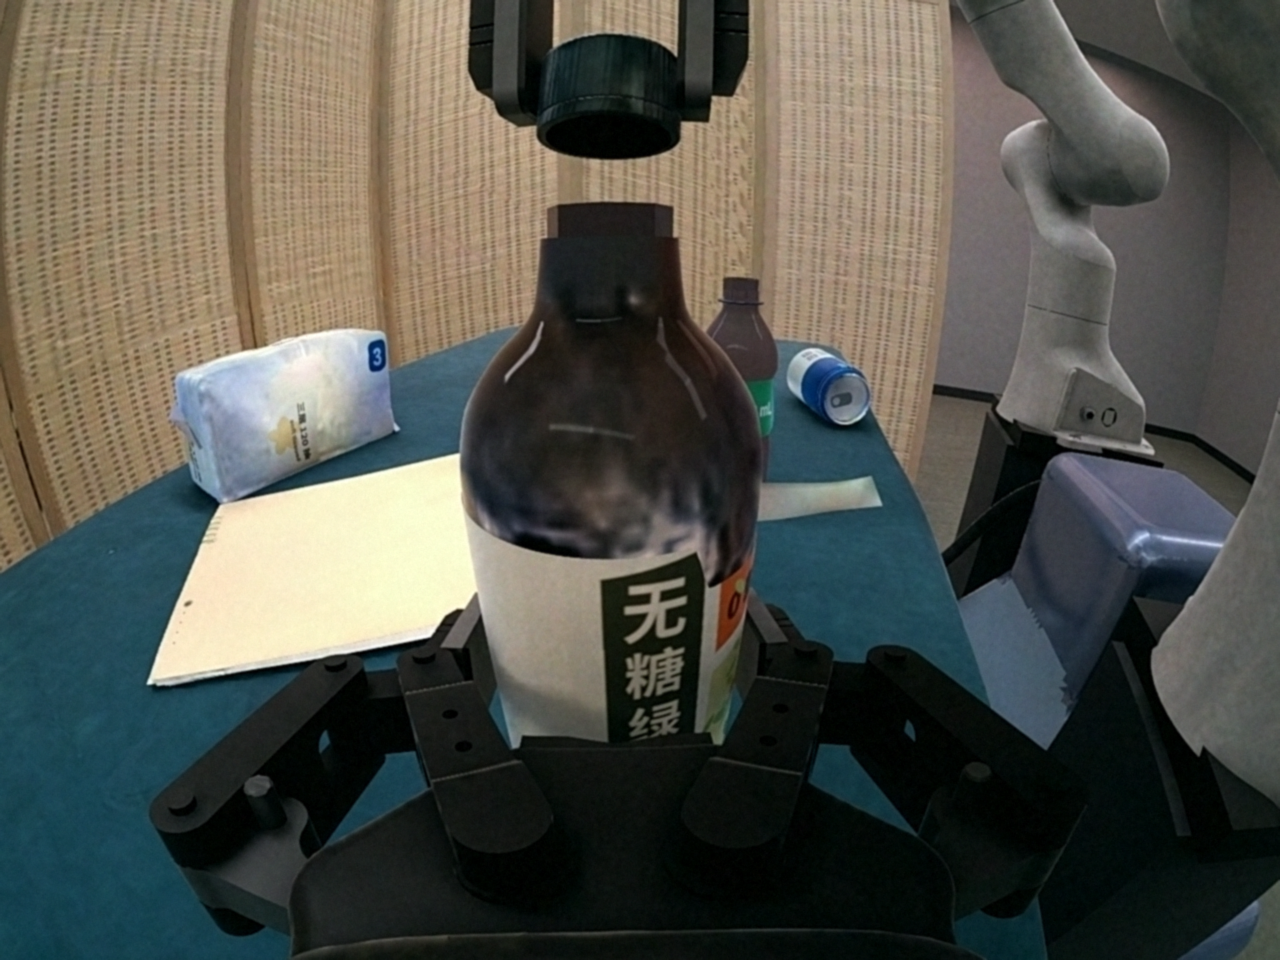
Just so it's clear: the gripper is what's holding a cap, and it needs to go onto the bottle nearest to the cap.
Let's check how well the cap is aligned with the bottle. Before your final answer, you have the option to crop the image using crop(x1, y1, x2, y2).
crop(470, 0, 740, 270)
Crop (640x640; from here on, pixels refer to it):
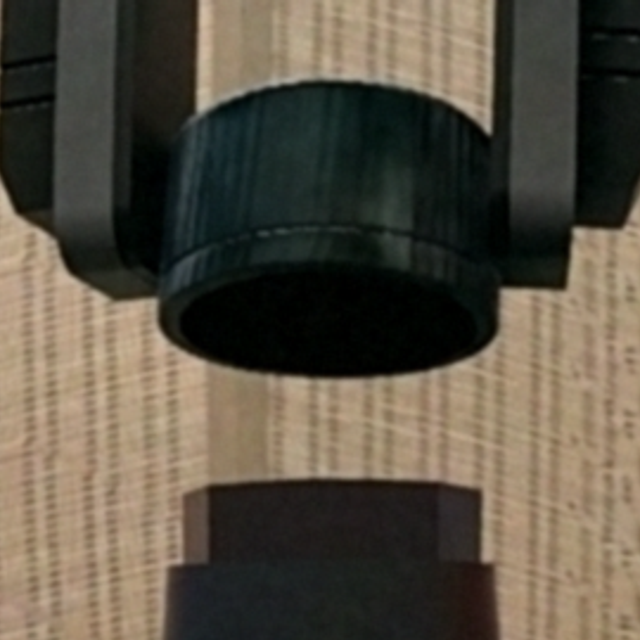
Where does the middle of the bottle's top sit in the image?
(332, 488)
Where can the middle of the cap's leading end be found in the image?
(327, 328)
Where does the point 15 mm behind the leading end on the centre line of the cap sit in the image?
(333, 185)
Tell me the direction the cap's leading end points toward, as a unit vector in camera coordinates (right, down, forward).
[-0.02, 0.97, 0.24]
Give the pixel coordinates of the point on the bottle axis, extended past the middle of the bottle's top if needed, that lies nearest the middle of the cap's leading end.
(334, 310)
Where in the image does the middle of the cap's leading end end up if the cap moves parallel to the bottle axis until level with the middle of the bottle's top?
(326, 494)
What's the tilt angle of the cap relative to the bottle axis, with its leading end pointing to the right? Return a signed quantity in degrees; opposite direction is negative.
-1
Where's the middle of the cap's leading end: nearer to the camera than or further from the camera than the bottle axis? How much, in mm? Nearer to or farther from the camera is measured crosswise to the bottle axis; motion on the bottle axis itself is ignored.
Can't tell exactly from this view: probably between 1.0 mm further and 14.0 mm further. A closer look or another angle would help.
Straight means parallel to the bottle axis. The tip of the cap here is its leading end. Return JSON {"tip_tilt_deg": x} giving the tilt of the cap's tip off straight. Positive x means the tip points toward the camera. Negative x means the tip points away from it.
{"tip_tilt_deg": 10}
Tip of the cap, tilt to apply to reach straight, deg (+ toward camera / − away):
-10°
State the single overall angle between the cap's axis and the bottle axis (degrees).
10 degrees
